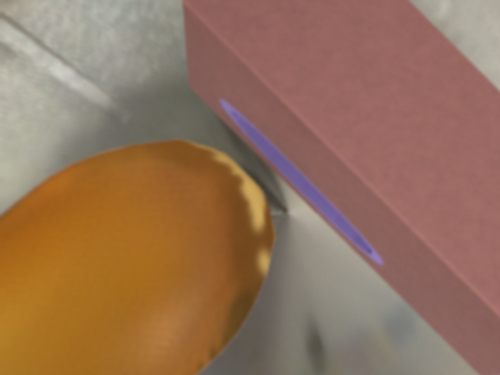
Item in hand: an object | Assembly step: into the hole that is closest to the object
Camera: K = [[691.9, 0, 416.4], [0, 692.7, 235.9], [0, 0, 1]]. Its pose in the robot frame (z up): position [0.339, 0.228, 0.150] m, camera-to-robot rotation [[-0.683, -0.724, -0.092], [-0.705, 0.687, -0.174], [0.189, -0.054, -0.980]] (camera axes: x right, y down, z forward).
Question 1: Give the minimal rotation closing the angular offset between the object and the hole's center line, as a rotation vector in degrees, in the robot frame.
[0, 0, 0]
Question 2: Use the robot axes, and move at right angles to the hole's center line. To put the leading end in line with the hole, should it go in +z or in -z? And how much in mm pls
-z, 3 mm
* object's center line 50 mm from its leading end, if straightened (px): [31, 353]
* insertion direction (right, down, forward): [0.65, -0.66, 0.38]
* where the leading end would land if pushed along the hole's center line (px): [274, 148]
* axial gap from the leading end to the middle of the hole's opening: 8 mm
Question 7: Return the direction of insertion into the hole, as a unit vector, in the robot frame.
[0.00, -0.98, -0.21]
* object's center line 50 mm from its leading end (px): [30, 352]
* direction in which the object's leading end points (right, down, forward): [0.66, -0.66, 0.37]
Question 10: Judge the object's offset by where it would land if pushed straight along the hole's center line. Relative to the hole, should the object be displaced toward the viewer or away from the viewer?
Away from the viewer
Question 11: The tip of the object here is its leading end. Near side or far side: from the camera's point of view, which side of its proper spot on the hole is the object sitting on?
Near side
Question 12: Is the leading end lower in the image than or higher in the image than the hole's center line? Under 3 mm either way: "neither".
higher
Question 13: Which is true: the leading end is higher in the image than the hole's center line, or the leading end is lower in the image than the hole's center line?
higher
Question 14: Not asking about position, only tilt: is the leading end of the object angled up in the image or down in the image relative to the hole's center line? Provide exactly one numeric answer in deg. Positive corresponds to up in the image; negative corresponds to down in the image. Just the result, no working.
0
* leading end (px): [244, 173]
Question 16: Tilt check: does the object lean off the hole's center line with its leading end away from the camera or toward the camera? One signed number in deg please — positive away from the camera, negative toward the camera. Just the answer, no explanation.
-1
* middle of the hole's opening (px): [301, 183]
